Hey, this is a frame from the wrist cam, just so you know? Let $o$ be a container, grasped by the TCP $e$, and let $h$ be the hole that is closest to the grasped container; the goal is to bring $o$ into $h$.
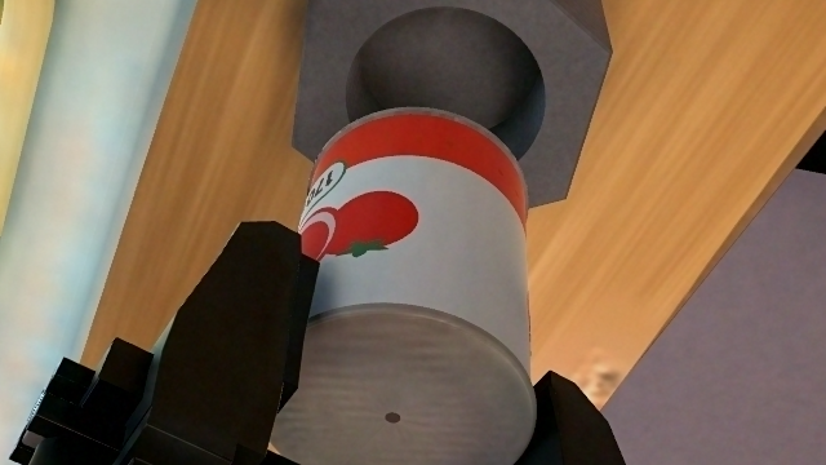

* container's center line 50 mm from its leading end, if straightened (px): (395, 362)
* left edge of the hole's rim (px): (345, 90)
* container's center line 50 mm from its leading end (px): (397, 377)
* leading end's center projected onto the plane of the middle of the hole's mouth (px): (429, 118)
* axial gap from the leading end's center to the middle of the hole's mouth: 37.0 mm
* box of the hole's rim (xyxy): [345, 6, 545, 187]
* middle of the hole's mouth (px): (444, 102)
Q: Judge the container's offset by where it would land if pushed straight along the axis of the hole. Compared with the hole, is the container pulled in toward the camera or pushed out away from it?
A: Pushed out
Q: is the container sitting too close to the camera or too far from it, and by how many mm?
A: too far from the camera, 4.6 mm
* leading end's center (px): (417, 200)
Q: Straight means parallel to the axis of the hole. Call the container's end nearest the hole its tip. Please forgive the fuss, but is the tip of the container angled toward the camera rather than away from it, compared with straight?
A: Yes
